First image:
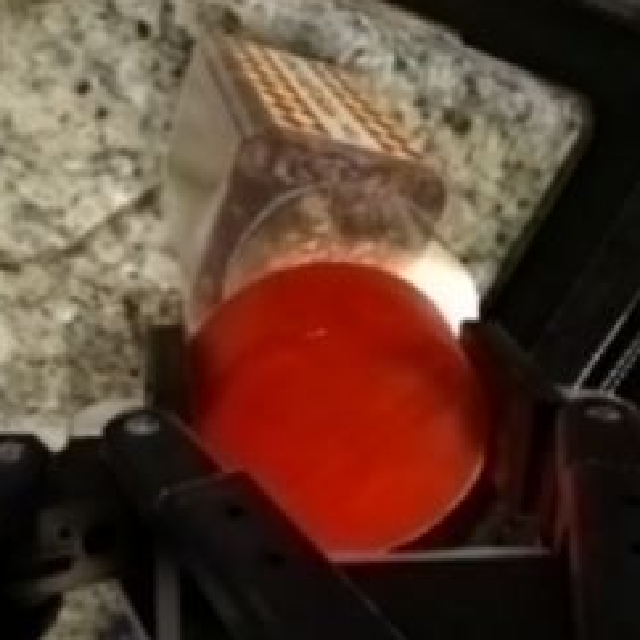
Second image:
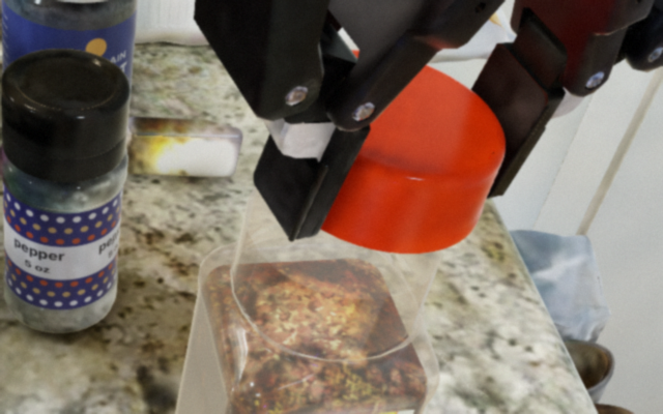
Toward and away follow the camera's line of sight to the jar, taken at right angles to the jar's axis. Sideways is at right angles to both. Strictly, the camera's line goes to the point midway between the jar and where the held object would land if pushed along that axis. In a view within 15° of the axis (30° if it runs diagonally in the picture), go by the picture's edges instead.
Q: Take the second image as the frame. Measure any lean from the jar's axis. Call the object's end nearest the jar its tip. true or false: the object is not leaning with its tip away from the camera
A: true

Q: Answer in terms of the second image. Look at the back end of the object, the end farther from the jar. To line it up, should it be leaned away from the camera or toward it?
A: Toward it

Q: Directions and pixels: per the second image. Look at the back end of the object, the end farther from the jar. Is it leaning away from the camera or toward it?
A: Away

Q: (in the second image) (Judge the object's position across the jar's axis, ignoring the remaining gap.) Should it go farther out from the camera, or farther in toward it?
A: Farther in toward the camera, 12 mm.

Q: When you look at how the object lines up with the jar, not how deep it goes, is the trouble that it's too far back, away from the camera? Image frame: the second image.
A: Yes

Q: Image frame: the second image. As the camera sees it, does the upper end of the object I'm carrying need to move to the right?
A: No

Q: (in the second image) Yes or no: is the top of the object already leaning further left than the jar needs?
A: no

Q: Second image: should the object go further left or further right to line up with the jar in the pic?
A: further left

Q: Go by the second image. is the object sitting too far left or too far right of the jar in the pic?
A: too far right

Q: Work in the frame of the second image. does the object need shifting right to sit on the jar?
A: no
